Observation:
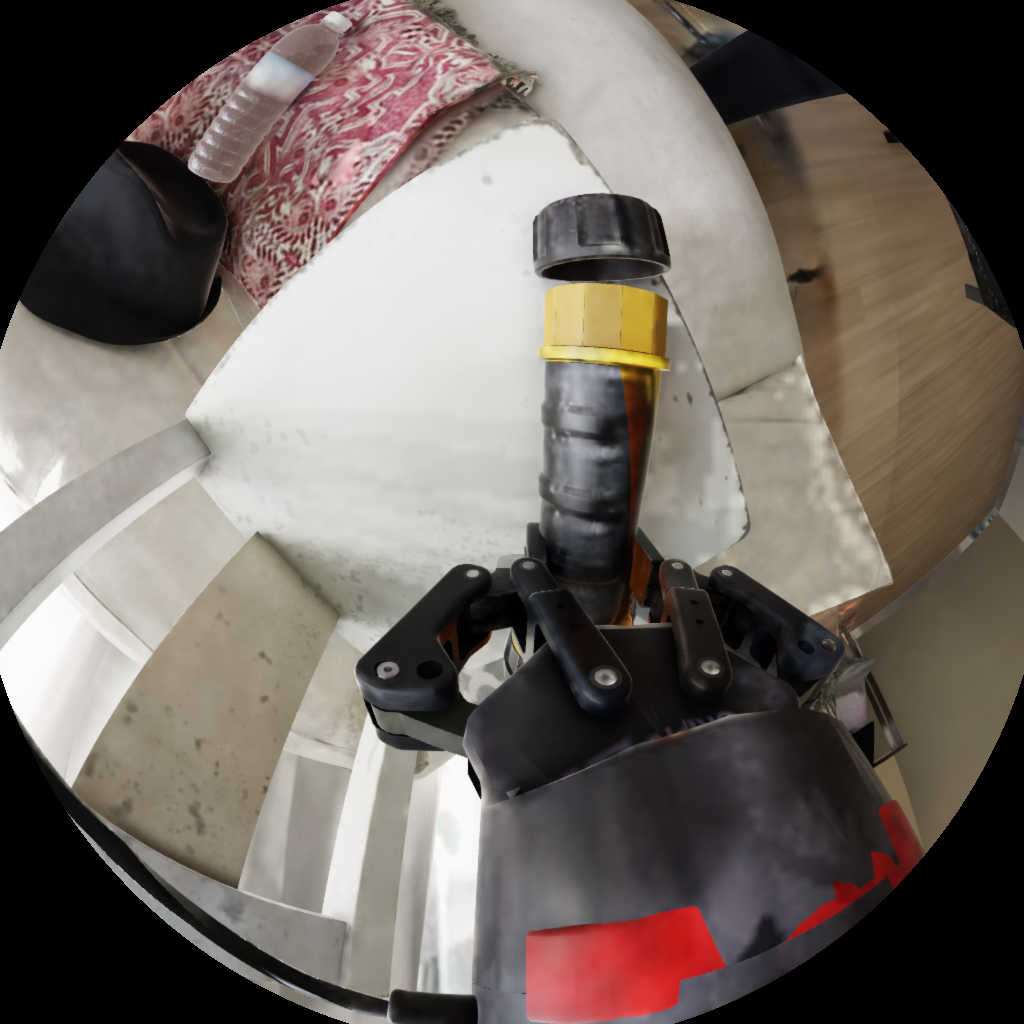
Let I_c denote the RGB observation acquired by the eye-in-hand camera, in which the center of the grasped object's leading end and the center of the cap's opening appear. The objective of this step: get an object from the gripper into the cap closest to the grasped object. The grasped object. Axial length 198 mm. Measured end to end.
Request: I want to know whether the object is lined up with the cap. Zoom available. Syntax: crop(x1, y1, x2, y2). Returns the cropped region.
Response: crop(280, 220, 830, 770)
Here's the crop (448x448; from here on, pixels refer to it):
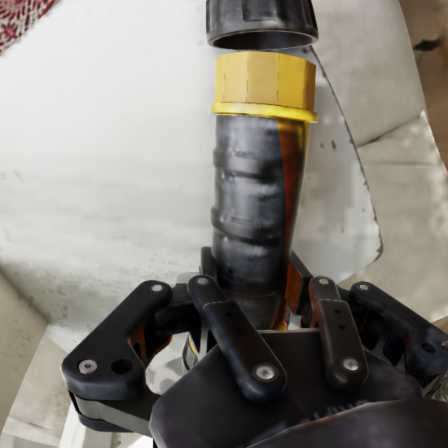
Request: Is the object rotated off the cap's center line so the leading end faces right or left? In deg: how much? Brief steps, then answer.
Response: Leading end at [266, 62]
50 mm back along its center line: [260, 166]
If it were straight, that would be at [271, 165]
The difference has a component of 11.4 px left
At about 2.05 px/mm, that's 11.4 / 2.05 = 5.6 mm
Its rear end leans asin(5.6 / 50) = 6° that way, so its leading end points right
=> right, 6 degrees
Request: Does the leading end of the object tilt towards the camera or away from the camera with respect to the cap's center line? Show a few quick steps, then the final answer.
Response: Leading end at [266, 62]
50 mm back along its center line: [260, 166]
If it were straight, that would be at [271, 165]
The difference has a component of 2.0 px towards the camera
At about 0.46 px/mm, that's 2.0 / 0.46 = 4.3 mm
Its rear end leans asin(4.3 / 50) = 5° that way, so its leading end points away from the camera
=> away
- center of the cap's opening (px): [263, 41]
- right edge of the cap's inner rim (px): [313, 41]
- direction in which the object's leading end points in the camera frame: [0.03, -0.92, -0.38]
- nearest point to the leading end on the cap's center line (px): [265, 63]
